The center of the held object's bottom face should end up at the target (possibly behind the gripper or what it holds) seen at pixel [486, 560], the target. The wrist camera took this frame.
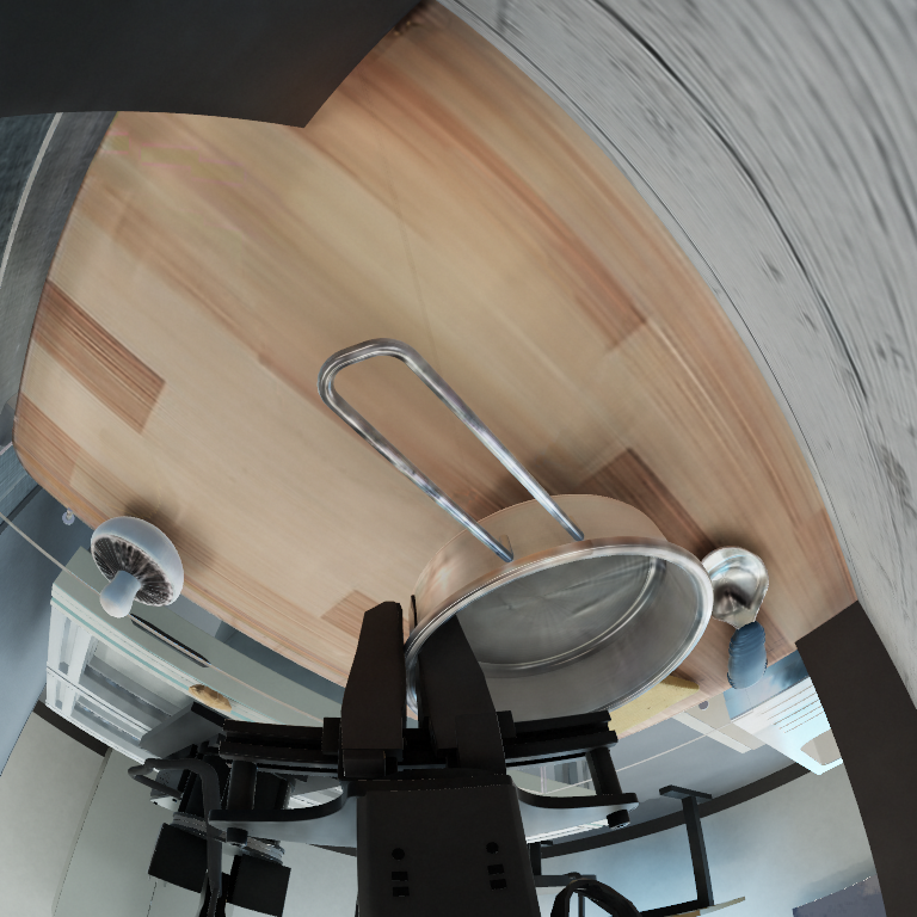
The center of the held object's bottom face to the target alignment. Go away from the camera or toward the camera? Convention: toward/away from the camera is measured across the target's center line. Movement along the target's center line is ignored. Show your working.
Leading end at (541, 595), target at (486, 560)
Gap along the axis ≈ 22.3 mm
Pushed straight on, it lands at (535, 549)
Its miss has a component of 7.9 px toward the camera
Scale that way ≈ 1.89 px/mm
Offset = 7.9 / 1.89 = 4.2 mm
So: away
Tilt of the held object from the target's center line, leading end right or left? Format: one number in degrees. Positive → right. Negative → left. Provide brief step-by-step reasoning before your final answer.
Leading end at (541, 595)
30 mm back along its center line: (567, 669)
If it were straight, that would be at (548, 672)
The difference has a component of 18.3 px right
At about 3.41 px/mm, that's 18.3 / 3.41 = 5.4 mm
Its tail end leans asin(5.4 / 30) = 10° that way, so its leading end points left
So: -10
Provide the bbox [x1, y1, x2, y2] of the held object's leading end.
[411, 491, 657, 666]
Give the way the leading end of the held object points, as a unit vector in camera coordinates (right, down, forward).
[-0.14, -0.53, 0.84]
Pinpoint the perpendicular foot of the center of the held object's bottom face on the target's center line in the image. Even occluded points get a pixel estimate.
(487, 606)
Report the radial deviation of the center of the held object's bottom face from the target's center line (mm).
18.8 mm
